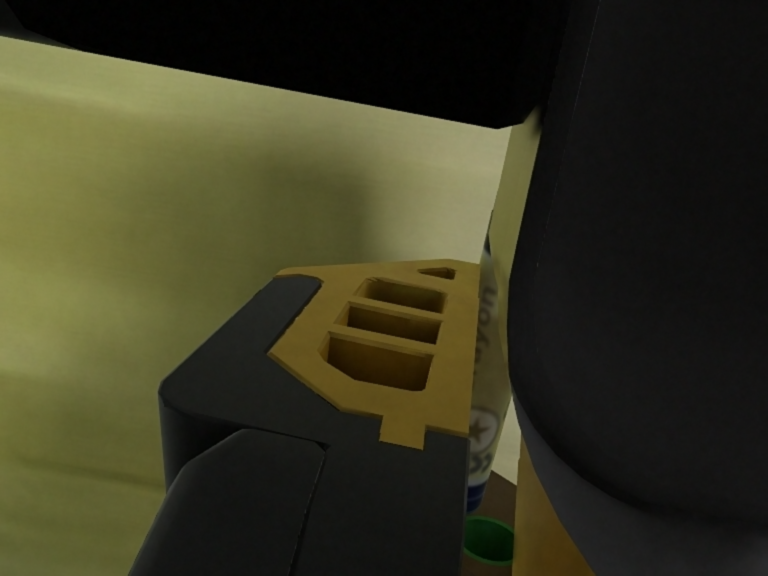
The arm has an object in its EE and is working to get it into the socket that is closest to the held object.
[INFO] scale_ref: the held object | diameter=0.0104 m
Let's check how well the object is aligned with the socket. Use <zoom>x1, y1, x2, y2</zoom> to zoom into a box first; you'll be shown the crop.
<zoom>330, 256, 650, 576</zoom>
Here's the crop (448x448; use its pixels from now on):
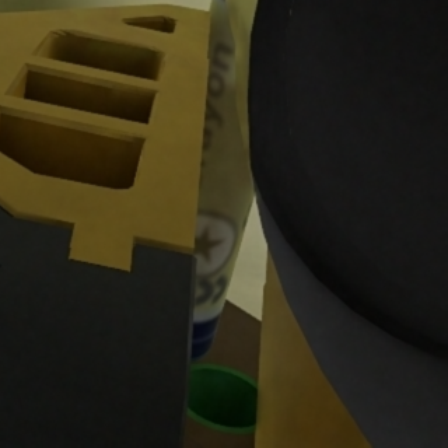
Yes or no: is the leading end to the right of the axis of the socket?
no
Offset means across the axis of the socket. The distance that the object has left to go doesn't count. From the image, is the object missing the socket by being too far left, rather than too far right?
Yes
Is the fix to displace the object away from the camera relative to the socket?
No
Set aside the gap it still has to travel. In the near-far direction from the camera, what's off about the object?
It's too far from the camera.
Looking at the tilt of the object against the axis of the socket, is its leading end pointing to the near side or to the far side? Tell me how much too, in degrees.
far side, 8°
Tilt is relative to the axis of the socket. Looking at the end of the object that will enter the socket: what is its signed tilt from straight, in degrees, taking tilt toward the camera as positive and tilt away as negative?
-8°
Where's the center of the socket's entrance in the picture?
(222, 397)
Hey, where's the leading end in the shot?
(171, 340)
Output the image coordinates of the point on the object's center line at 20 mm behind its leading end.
(204, 216)
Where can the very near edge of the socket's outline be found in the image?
(216, 424)
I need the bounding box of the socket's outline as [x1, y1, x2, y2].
[177, 368, 267, 427]
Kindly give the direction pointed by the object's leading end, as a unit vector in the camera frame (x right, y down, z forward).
[-0.16, 0.88, 0.44]
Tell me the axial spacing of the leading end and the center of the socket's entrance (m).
0.0039 m
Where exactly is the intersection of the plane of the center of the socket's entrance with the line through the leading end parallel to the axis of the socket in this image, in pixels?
(165, 365)
